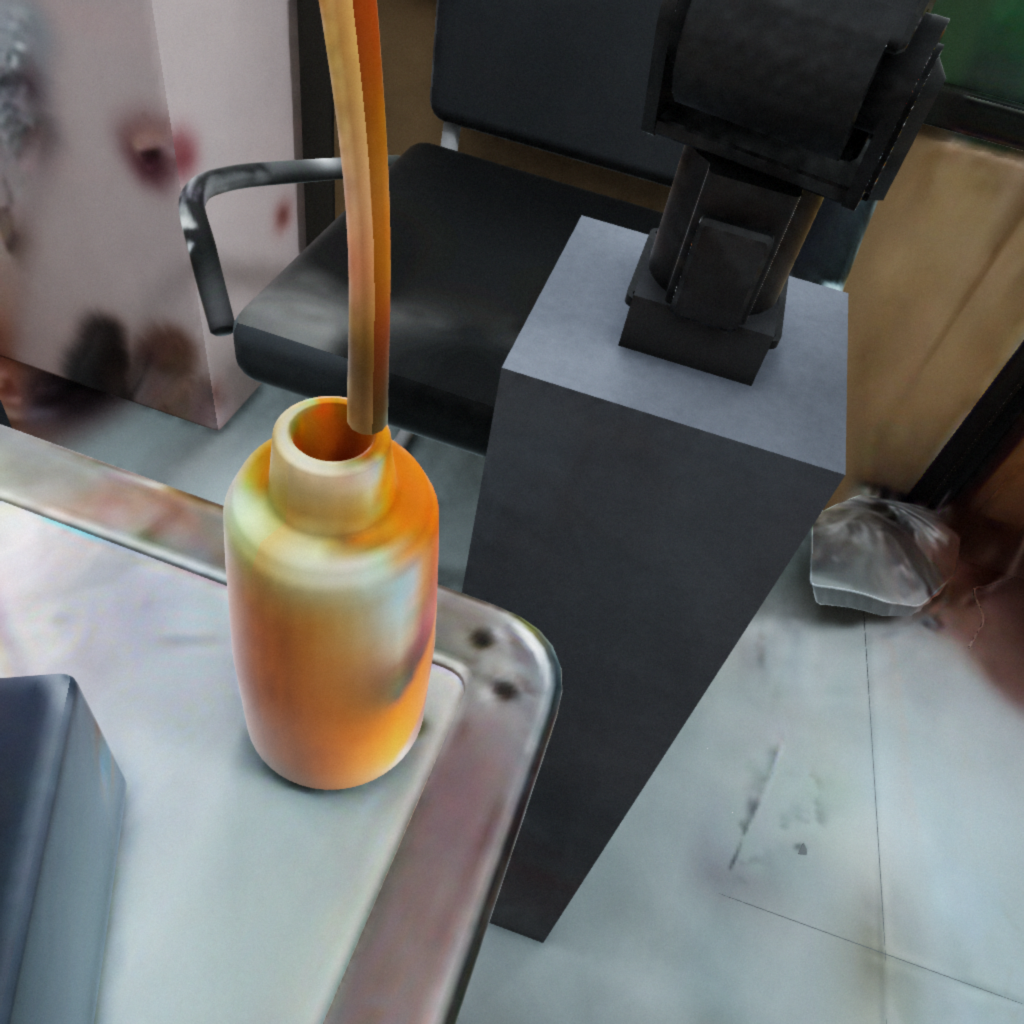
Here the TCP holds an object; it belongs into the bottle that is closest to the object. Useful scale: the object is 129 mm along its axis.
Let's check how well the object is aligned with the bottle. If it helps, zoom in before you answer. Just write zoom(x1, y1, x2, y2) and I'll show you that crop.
zoom(240, 280, 510, 550)
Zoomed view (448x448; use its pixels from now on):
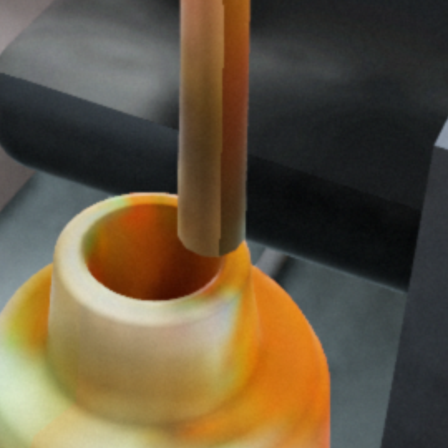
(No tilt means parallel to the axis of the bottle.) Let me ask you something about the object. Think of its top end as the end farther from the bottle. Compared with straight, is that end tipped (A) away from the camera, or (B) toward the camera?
B
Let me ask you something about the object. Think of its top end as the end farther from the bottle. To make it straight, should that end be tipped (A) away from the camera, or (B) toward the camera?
A
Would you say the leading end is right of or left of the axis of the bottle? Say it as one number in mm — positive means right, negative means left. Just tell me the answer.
6
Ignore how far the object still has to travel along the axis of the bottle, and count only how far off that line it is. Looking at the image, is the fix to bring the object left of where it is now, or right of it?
The fix is to bring it left.
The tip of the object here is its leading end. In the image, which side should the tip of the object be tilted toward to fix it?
Left
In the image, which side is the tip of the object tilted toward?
Right
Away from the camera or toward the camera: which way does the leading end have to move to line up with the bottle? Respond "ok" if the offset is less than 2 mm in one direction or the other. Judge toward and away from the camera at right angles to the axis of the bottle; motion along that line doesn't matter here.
Away
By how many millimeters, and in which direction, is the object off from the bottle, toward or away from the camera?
3 mm toward the camera
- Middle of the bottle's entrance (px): [153, 251]
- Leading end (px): [212, 236]
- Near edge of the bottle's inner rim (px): [152, 301]
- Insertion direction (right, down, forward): [-0.15, 0.66, 0.73]
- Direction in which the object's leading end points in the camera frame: [-0.09, 0.59, 0.81]
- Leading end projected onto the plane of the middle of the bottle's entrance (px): [211, 271]
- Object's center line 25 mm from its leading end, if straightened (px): [218, 26]
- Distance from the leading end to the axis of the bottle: 7 mm
